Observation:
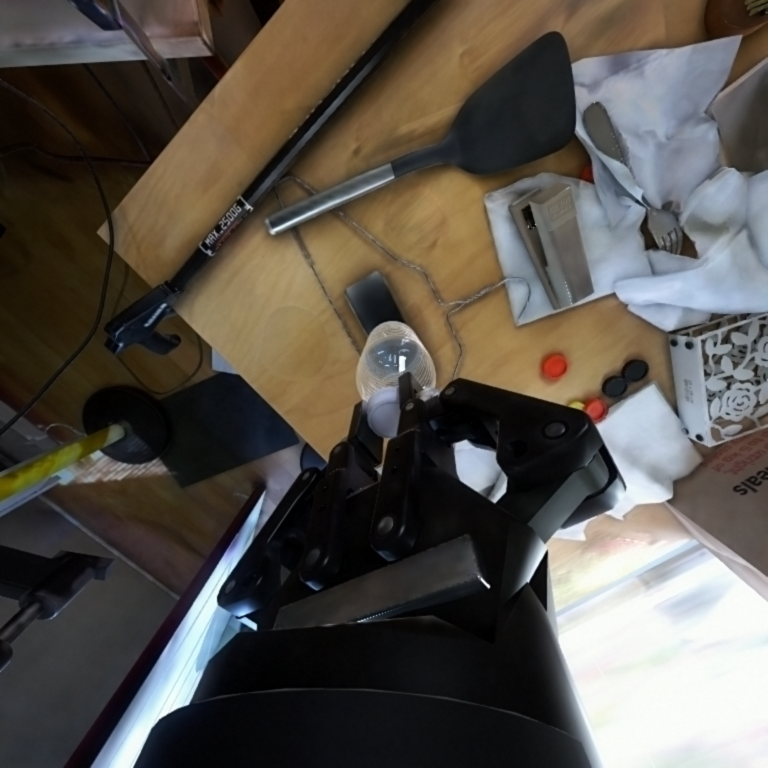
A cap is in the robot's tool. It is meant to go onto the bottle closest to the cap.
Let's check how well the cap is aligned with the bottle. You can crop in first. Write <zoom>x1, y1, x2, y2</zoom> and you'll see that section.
<zoom>330, 350, 430, 450</zoom>
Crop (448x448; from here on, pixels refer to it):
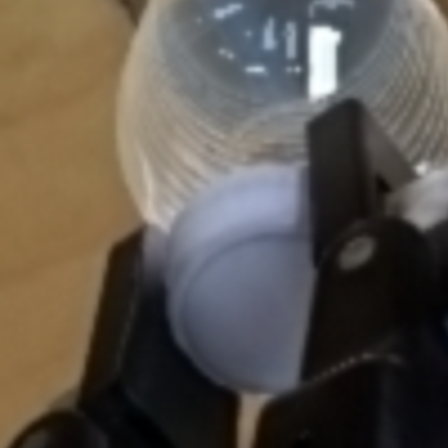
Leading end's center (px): [276, 259]
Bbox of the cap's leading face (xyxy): [164, 163, 387, 346]
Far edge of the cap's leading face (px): [282, 346]
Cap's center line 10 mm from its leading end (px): [279, 306]
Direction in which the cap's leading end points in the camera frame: [-0.01, -0.50, 0.86]
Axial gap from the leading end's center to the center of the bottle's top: 28.3 mm
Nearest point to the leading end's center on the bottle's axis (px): [309, 263]
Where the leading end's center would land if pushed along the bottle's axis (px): [273, 188]

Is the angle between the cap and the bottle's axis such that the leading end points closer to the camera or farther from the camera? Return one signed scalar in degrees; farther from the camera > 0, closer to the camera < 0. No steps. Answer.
-14

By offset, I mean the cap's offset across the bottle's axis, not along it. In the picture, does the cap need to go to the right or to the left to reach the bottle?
It needs to go to the right.
